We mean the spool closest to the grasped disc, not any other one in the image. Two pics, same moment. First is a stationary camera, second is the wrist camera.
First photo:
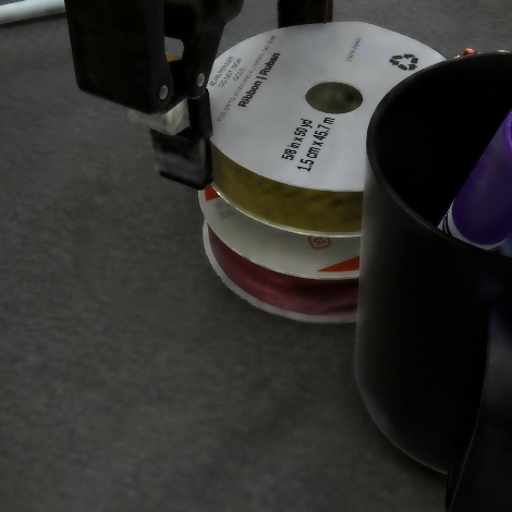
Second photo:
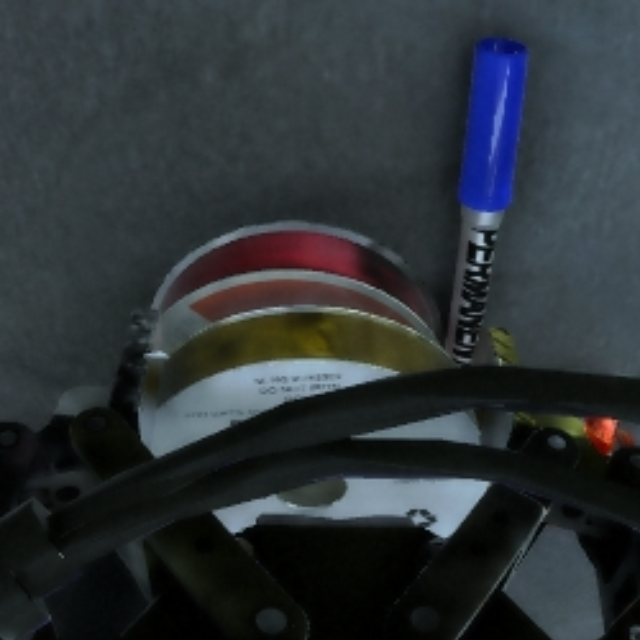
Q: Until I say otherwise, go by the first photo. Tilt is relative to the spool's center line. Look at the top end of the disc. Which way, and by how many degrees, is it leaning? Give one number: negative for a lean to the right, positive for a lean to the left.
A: -2°
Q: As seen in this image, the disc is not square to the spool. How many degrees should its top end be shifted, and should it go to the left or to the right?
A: 2 degrees, to the left
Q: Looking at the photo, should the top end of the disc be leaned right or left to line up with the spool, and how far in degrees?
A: Left, 2°
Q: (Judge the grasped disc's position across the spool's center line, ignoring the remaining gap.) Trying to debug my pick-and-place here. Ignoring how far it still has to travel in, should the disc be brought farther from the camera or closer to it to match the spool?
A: Closer
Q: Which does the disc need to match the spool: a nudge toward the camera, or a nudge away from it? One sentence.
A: It needs a nudge toward the camera.
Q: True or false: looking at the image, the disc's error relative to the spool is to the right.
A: True
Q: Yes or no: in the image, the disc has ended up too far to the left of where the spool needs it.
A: No
